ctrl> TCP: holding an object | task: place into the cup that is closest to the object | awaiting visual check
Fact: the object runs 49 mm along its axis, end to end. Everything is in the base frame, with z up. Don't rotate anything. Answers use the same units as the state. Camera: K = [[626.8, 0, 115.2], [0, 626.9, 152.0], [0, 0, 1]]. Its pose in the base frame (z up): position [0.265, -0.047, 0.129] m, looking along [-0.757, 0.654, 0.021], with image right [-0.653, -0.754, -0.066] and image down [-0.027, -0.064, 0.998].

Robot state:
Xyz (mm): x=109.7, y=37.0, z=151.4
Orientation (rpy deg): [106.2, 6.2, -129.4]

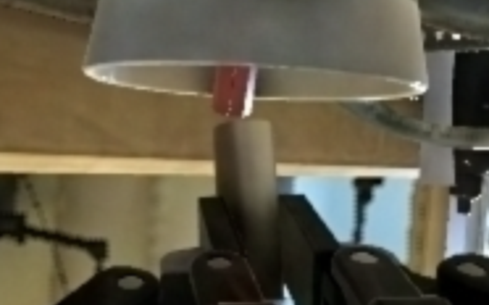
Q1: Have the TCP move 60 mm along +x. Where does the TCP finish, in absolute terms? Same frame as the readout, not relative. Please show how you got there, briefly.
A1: Now at x=109.7, y=37.0, z=151.4
Move by x=60.0, y=0.0, z=0.0
x: 109.7 + 60.0 = 169.7
y: 37.0 + 0.0 = 37.0
z: 151.4 + 0.0 = 151.4
Answer: x=169.7, y=37.0, z=151.4
